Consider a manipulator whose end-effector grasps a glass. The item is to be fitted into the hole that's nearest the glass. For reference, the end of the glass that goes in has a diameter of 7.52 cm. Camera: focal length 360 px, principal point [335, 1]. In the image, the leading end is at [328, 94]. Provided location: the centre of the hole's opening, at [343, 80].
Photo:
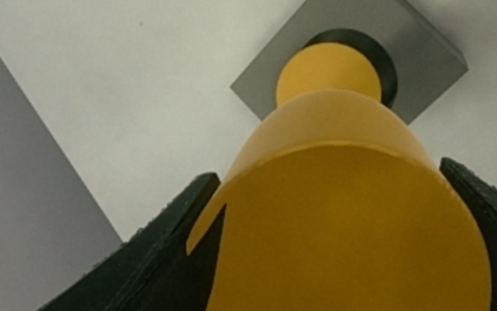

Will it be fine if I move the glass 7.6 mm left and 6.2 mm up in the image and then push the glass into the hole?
No. That move goes the wrong way. Swing the glass's tail end 17° left, pivoting on its leading end. Shift the glass 7.6 mm right and 6.2 mm up in the image. Then push it straight in.
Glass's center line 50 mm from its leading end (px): [330, 121]
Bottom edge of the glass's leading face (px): [328, 145]
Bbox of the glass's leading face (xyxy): [276, 42, 380, 145]
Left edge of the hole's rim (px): [293, 76]
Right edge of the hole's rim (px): [397, 85]
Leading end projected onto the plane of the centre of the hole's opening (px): [333, 88]
